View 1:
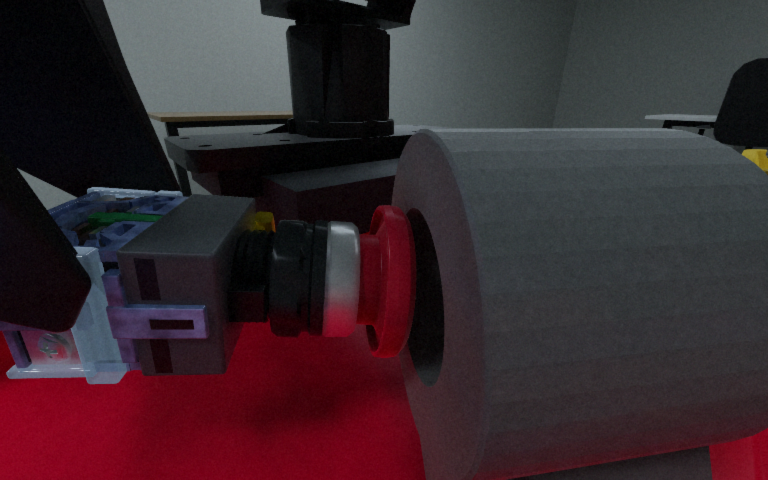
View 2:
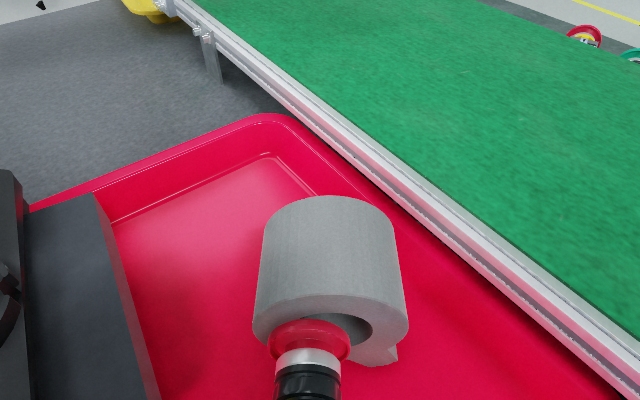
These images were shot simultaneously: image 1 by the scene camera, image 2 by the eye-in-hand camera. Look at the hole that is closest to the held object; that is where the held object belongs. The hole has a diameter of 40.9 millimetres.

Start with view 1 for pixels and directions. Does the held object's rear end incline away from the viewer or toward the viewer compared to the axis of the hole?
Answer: toward
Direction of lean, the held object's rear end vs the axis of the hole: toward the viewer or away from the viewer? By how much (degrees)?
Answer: toward, 3°
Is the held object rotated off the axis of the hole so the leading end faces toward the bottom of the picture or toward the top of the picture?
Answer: down
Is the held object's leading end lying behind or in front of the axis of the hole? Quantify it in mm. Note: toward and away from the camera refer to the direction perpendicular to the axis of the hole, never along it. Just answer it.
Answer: behind, 9.5 mm
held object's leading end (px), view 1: x=403, y=280
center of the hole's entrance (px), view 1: x=416, y=293
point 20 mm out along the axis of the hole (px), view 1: x=331, y=300
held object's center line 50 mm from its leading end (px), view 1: x=201, y=273
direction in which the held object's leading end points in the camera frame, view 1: [0.98, 0.05, 0.18]
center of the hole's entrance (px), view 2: x=330, y=332
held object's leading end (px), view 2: x=309, y=335
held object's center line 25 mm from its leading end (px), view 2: x=307, y=388
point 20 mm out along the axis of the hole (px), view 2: x=330, y=375
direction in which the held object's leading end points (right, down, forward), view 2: [0.01, -0.66, 0.75]
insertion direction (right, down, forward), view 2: [0.00, -0.74, 0.68]
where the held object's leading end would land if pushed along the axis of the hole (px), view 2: x=309, y=333
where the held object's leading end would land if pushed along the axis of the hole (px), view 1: x=406, y=279
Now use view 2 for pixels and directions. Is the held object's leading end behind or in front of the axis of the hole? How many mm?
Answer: behind, 1.8 mm
